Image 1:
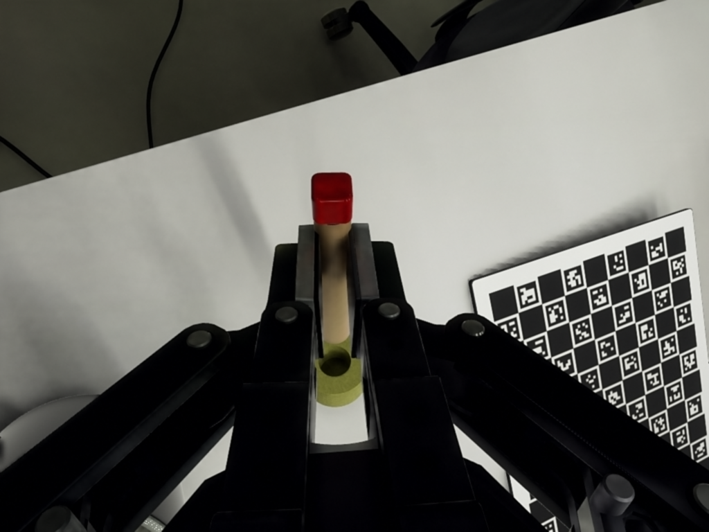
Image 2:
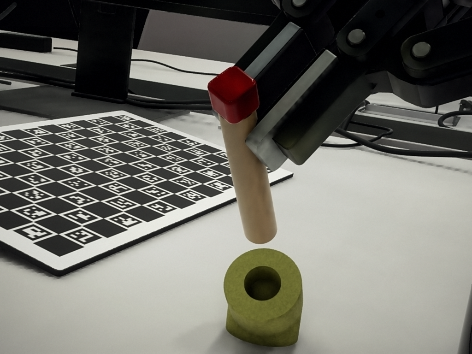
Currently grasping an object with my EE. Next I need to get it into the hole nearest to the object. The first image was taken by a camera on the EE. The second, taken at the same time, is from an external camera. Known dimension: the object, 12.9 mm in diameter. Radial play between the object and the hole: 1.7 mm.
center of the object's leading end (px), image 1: x=334, y=329
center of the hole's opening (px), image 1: x=334, y=361
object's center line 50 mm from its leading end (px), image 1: x=333, y=260
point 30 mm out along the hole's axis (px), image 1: x=333, y=334
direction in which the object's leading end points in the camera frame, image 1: [-0.03, 0.57, 0.82]
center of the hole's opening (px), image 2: x=262, y=283
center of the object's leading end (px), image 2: x=260, y=229
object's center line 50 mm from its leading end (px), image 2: x=245, y=154
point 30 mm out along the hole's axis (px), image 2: x=256, y=252
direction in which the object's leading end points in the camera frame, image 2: [0.13, 0.54, 0.83]
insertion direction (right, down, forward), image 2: [0.11, 0.54, 0.84]
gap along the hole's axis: 43.2 mm
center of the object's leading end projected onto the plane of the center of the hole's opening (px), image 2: x=268, y=275
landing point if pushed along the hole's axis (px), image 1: x=336, y=369
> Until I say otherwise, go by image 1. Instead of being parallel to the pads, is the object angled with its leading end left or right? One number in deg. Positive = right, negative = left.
0
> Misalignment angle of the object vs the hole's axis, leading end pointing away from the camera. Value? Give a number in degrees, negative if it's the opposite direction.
0
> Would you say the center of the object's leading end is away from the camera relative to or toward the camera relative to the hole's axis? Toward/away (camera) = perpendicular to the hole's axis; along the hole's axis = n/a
toward
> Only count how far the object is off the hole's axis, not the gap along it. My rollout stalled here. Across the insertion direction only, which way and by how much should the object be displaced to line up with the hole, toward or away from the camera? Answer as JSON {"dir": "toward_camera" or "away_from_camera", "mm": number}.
{"dir": "away_from_camera", "mm": 4.3}
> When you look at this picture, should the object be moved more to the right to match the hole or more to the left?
left
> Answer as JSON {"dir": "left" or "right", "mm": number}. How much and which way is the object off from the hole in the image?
{"dir": "right", "mm": 0.7}
